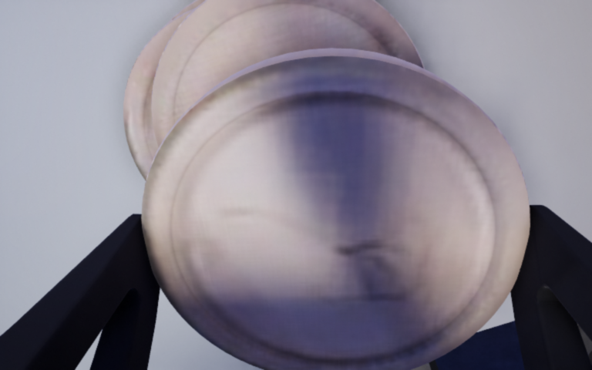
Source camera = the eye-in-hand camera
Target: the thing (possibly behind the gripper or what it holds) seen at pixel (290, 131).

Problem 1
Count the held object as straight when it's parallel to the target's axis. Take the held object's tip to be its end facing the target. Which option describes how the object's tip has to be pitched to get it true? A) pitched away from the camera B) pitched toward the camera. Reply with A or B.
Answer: B

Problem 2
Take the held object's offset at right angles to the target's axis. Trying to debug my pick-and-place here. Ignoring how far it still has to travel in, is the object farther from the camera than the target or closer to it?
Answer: Farther

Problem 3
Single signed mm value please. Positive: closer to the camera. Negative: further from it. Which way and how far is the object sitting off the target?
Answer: -11.7

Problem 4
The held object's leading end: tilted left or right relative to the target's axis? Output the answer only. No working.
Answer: Right

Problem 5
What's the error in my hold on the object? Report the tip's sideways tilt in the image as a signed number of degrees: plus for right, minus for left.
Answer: 4°

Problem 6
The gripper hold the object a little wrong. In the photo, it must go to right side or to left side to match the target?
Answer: Left side

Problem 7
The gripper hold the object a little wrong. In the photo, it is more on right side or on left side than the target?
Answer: Right side

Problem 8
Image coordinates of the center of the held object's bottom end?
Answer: (327, 231)

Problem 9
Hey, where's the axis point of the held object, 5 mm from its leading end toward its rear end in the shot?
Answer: (327, 243)

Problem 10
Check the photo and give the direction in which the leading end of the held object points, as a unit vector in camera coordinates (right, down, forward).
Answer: [0.07, -0.44, 0.90]

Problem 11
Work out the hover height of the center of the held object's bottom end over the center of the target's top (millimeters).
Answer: 32.2 mm

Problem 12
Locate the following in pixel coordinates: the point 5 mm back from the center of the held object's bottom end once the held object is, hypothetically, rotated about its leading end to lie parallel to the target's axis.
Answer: (329, 245)

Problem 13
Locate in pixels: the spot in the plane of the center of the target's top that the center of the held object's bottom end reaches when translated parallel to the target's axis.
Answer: (320, 166)

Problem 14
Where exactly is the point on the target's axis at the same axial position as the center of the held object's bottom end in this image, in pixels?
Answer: (288, 188)
